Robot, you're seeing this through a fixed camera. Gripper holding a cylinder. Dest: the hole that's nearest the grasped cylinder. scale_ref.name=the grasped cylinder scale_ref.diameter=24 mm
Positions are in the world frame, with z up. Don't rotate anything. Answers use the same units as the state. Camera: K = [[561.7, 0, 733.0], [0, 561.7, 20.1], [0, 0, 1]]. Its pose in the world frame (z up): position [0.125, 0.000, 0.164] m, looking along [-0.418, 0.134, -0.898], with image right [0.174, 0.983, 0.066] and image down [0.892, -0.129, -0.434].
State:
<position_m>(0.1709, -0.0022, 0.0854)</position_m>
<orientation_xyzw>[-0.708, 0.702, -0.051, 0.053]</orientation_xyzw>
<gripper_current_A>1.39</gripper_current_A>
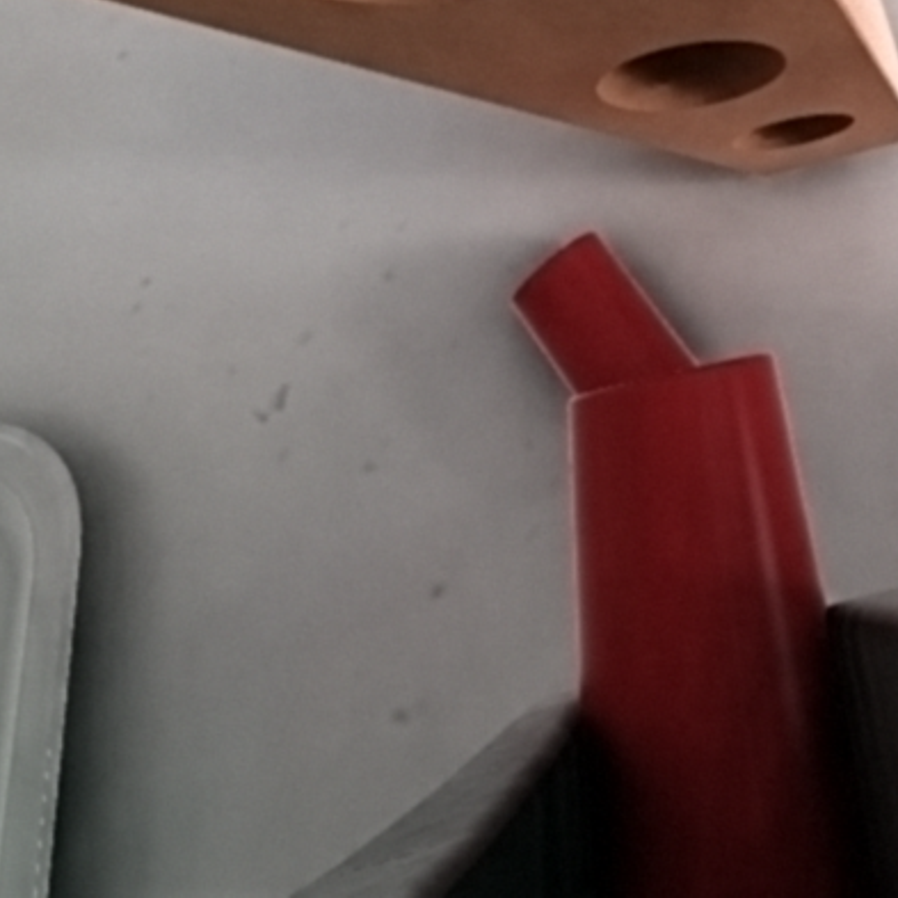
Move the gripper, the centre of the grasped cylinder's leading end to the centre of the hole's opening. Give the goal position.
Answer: (0.1368, 0.0051, 0.0896)

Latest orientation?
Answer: [-0.708, 0.702, -0.051, 0.053]

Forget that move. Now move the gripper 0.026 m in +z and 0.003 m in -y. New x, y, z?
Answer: (0.1709, -0.0052, 0.1114)
